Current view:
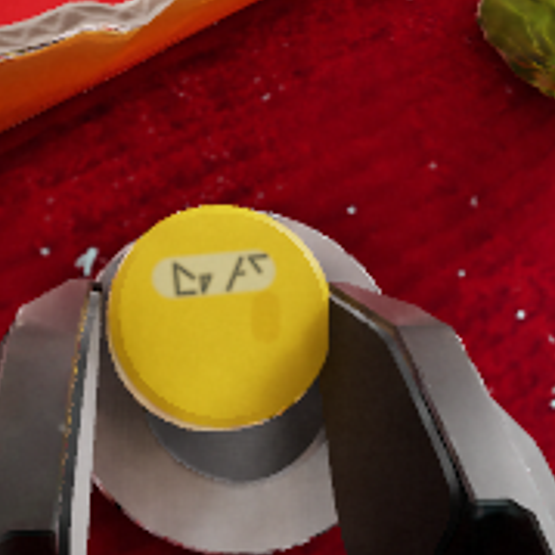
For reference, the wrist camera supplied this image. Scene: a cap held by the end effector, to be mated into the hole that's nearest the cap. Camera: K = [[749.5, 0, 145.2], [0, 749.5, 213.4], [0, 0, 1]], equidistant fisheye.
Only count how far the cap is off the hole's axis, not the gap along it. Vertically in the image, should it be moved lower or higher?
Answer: Lower

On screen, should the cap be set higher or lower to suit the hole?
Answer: lower

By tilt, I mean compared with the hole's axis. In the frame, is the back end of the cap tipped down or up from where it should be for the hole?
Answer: down

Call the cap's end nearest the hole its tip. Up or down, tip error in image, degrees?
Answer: Up 4°
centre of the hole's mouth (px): (244, 377)
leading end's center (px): (213, 325)
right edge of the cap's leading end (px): (315, 324)
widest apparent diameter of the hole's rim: 210 px
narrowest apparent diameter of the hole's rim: 205 px
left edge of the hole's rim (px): (137, 376)
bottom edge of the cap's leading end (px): (214, 431)
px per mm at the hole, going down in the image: 6.5
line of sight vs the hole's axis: 14 degrees

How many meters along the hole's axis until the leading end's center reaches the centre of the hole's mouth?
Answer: Can't tell exactly from nearly end-on: about 0.0000 to 0.0070 m. A side view would settle it.
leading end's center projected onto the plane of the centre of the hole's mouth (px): (209, 329)
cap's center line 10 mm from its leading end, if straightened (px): (225, 310)
